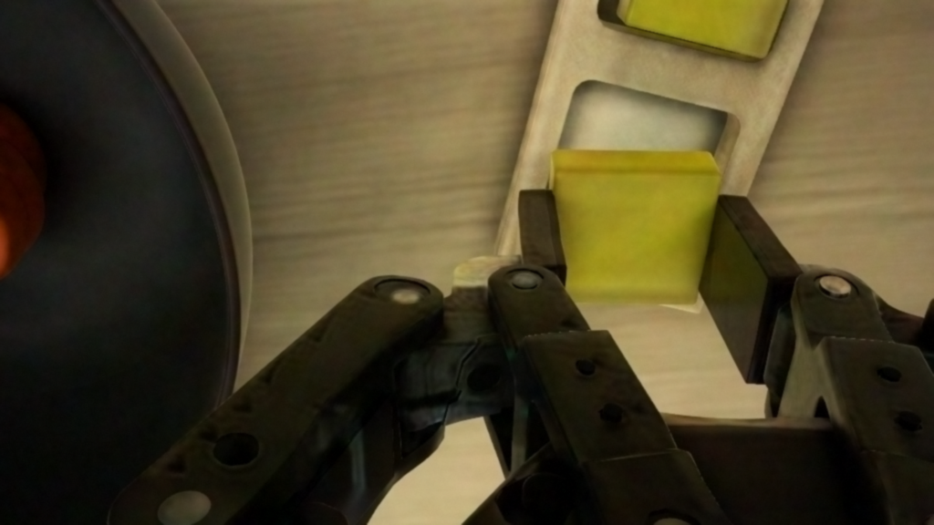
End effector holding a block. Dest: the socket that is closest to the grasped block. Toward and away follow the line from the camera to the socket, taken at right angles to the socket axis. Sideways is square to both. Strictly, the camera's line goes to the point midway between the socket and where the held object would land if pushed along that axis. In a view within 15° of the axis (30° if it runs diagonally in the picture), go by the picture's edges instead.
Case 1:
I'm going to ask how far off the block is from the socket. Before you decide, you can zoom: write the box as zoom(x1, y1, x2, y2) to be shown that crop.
zoom(360, 0, 830, 470)
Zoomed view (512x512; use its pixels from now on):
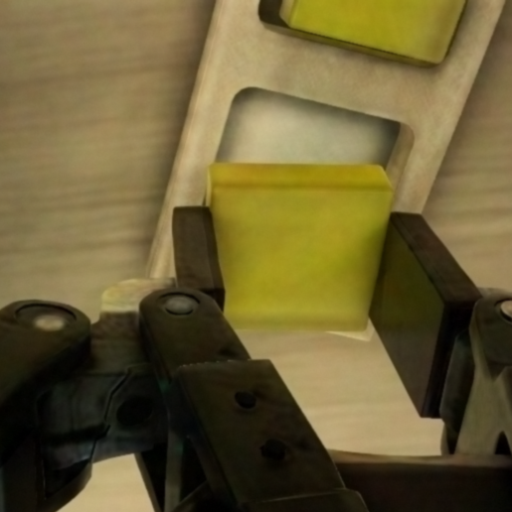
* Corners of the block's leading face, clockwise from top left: (208,160), (382,162), (356,302), (198,299)
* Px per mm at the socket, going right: 4.7
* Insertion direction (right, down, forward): [0.05, -0.40, 0.91]
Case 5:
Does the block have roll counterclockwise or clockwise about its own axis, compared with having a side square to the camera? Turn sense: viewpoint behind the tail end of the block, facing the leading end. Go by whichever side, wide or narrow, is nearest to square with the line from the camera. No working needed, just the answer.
Clockwise
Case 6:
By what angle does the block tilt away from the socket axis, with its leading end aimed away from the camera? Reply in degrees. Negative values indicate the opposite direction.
-10.2
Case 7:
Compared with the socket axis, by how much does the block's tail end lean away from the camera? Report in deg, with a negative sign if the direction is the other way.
10.2
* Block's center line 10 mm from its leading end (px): (292,262)
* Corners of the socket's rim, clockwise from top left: (236,82), (420,126), (357,293), (187,253)
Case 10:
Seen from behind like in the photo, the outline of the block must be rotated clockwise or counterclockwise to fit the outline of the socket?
clockwise
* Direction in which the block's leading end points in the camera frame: [0.02, -0.56, 0.83]
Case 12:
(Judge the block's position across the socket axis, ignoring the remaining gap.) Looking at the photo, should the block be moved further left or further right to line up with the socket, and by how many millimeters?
Further right, 5.8 mm
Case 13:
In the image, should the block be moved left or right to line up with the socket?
Right
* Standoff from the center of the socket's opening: 2.02 cm
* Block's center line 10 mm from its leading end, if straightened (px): (292,253)
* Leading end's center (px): (285,234)
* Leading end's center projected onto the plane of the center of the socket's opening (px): (274,202)
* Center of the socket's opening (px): (299,192)
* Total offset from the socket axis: 0.58 cm
